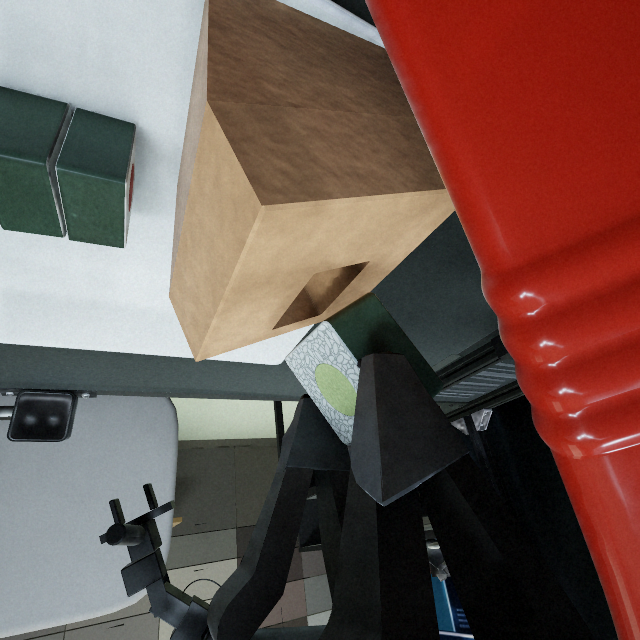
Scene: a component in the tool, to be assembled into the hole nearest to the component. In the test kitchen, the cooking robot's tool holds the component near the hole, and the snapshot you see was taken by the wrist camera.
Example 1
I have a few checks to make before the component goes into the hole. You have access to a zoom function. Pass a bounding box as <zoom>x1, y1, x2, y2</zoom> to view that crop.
<zoom>220, 200, 440, 420</zoom>
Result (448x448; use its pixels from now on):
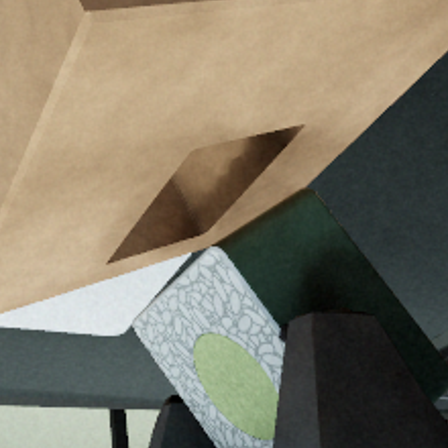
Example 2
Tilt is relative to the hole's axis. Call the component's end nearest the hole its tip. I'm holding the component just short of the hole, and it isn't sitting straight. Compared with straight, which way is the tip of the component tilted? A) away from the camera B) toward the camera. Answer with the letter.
B
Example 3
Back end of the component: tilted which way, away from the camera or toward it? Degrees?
Away from the camera, 9°
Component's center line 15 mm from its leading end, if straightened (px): [255, 340]
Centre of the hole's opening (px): [199, 198]
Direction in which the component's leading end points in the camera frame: [-0.58, -0.81, 0.10]
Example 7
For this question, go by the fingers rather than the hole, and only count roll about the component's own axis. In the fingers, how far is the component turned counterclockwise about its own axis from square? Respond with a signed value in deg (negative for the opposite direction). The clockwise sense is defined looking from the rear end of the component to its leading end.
4
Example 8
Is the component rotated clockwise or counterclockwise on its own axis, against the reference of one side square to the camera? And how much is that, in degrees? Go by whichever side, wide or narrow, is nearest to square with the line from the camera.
Clockwise, 33°
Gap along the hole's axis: 13.2 mm
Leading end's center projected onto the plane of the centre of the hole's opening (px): [176, 188]
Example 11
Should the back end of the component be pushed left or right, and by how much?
Left, 8°
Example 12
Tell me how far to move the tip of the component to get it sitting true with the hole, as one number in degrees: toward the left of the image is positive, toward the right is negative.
-8°
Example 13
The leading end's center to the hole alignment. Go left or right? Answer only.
Right
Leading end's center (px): [212, 257]
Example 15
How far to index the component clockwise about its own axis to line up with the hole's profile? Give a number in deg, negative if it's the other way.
4
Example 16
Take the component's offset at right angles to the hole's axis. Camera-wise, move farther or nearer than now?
Farther
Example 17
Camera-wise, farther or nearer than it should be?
Nearer
